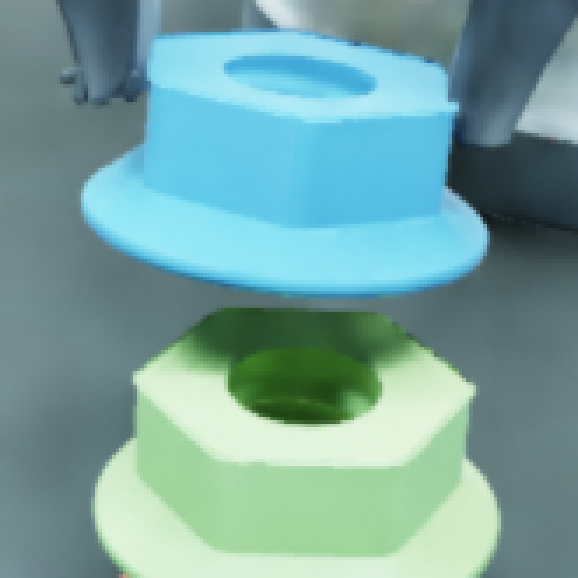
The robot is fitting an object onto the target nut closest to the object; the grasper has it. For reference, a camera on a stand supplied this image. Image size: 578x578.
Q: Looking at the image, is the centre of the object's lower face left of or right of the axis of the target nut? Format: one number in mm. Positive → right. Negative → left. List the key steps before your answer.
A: Lower end at [284, 227], target nut at [304, 381]
Gap along the axis ≈ 7.5 mm
Pushed straight on, it lands at [279, 306]
Its miss has a component of 29.1 px left
Scale that way ≈ 11.95 px/mm
Offset = 29.1 / 11.95 = 2.4 mm
Final answer: -2.4
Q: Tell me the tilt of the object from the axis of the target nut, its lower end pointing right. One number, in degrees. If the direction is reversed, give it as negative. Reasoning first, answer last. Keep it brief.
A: Lower end at [284, 227]
10 mm back along its center line: [296, 111]
If it were straight, that would be at [290, 116]
The difference has a component of 6.3 px right
At about 12.22 px/mm, that's 6.3 / 12.22 = 0.5 mm
Its back end leans asin(0.5 / 10) = 3° that way, so its lower end points left
Final answer: -3
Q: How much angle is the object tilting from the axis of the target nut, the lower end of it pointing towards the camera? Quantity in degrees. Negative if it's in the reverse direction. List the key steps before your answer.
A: Lower end at [284, 227]
10 mm back along its center line: [296, 111]
If it were straight, that would be at [290, 116]
The difference has a component of 6.0 px away from the camera
At about 4.82 px/mm, that's 6.0 / 4.82 = 1.2 mm
Its back end leans asin(1.2 / 10) = 7° that way, so its lower end points towards the camera
Final answer: +7
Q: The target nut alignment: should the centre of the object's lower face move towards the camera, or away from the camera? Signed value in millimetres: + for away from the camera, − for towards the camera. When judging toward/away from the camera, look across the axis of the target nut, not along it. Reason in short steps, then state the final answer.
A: Lower end at [284, 227], target nut at [304, 381]
Gap along the axis ≈ 7.5 mm
Pushed straight on, it lands at [279, 306]
Its miss has a component of 74.0 px away from the camera
Scale that way ≈ 5.78 px/mm
Offset = 74.0 / 5.78 = 12.8 mm
Final answer: -12.8
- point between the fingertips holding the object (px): [291, 128]
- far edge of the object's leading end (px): [287, 167]
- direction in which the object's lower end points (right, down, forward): [-0.10, 0.88, 0.45]
